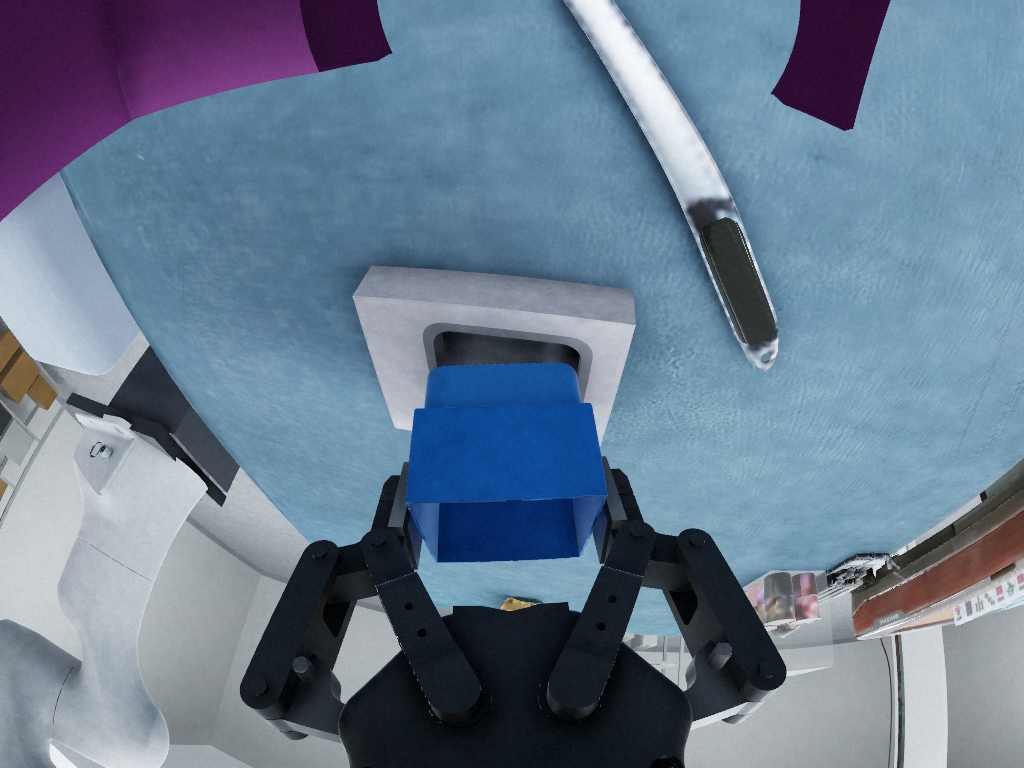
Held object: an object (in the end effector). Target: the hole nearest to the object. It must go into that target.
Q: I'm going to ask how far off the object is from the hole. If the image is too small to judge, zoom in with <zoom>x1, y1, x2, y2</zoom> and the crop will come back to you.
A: <zoom>410, 280, 710, 580</zoom>
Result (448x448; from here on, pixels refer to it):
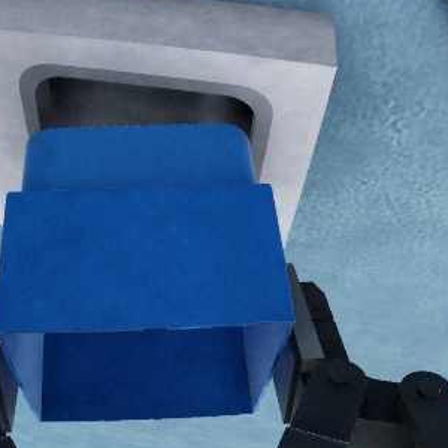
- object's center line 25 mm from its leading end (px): [141, 269]
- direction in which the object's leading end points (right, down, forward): [-0.04, -0.76, 0.64]
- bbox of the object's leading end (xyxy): [21, 120, 251, 251]
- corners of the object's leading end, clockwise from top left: [21, 128], [251, 120], [230, 245], [48, 251]
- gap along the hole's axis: 10.5 mm
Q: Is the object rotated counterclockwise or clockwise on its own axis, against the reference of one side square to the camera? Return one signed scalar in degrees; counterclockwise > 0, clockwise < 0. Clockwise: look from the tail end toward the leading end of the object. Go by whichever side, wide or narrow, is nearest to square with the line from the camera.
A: 0
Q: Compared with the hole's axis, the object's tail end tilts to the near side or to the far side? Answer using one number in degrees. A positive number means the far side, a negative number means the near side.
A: -2
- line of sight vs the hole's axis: 51°
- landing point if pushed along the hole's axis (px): [144, 166]
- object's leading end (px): [138, 194]
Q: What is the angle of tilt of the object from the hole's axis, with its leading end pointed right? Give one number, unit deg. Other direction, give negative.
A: -11
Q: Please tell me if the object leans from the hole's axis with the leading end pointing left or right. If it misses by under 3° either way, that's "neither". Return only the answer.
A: left
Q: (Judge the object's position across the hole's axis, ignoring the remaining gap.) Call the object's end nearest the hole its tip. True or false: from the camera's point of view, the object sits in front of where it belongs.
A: False
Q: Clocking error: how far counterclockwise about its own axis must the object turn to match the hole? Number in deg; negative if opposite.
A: 0
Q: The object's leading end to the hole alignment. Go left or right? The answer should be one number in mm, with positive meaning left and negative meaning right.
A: 0.6
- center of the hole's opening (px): [143, 159]
